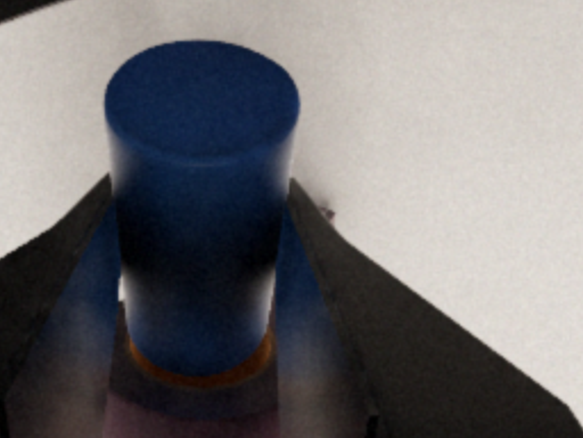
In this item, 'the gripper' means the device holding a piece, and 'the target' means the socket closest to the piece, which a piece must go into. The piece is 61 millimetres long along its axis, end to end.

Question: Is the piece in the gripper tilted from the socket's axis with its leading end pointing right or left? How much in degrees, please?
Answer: 0.7° right

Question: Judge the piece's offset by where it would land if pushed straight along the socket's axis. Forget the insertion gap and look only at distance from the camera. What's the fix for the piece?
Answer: Move it away from the camera.

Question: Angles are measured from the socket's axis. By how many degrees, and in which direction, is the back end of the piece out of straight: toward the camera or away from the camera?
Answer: 22.2°, toward the camera

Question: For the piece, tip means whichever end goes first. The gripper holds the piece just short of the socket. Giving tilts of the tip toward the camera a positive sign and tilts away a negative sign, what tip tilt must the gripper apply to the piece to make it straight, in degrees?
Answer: +22.2°

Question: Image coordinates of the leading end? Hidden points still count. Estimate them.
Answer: (197, 318)

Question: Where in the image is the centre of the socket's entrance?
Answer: (201, 342)

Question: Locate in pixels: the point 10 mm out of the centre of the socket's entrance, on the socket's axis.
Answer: (203, 305)

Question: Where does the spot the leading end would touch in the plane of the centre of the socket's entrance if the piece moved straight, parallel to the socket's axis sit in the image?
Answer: (196, 349)

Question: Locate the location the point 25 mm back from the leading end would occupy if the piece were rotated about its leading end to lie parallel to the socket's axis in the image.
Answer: (203, 213)
